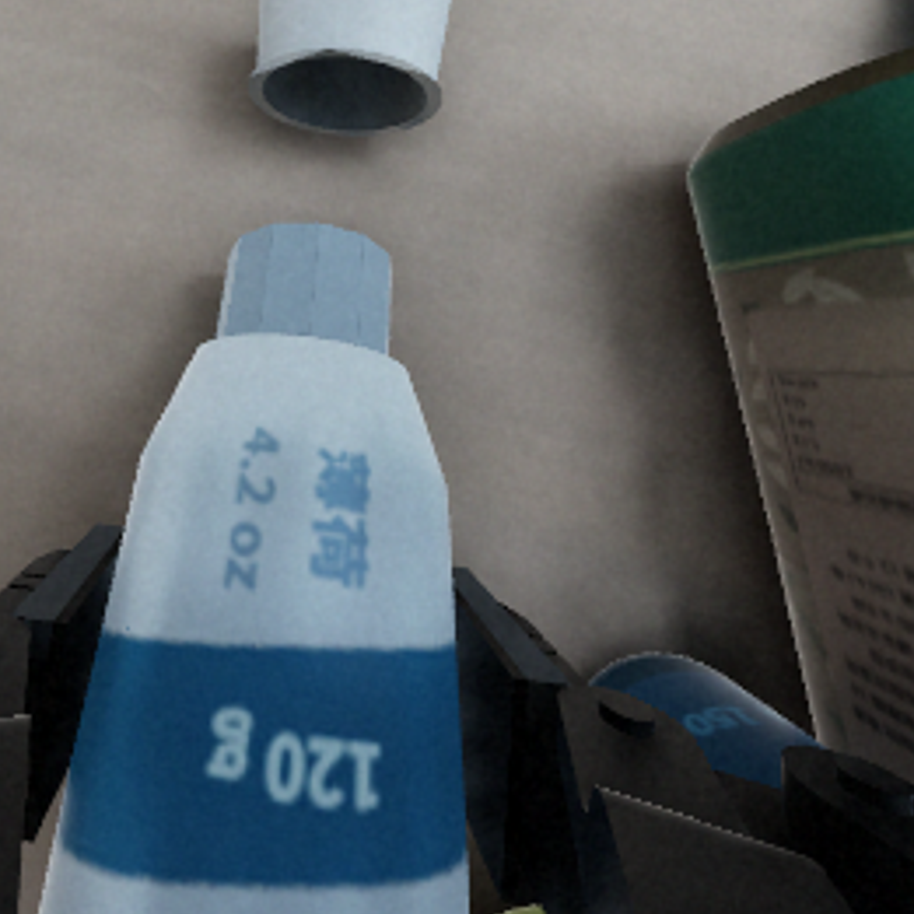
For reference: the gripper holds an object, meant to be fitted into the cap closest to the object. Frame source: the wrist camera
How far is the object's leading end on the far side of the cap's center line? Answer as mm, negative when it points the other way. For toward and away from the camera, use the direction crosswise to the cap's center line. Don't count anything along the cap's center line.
2.1
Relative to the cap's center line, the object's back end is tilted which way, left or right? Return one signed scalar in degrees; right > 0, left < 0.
1.2
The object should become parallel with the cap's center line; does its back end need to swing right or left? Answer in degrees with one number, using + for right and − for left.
-1.2
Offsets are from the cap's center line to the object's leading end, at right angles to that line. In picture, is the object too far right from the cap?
No
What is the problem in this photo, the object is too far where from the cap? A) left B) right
A
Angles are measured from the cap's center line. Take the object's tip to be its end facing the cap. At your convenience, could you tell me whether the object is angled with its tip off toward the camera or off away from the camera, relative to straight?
Away
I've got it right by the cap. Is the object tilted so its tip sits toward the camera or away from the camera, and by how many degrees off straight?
Tip away from the camera, 18.8°
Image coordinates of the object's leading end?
(310, 263)
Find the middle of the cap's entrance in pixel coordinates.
(342, 98)
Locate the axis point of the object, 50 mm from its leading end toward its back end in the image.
(285, 534)
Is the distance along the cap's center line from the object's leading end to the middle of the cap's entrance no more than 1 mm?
No
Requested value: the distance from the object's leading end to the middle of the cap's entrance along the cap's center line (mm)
34.8 mm
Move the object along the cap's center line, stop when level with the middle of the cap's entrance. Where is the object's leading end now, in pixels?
(328, 101)
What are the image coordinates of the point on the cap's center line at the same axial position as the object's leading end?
(325, 263)
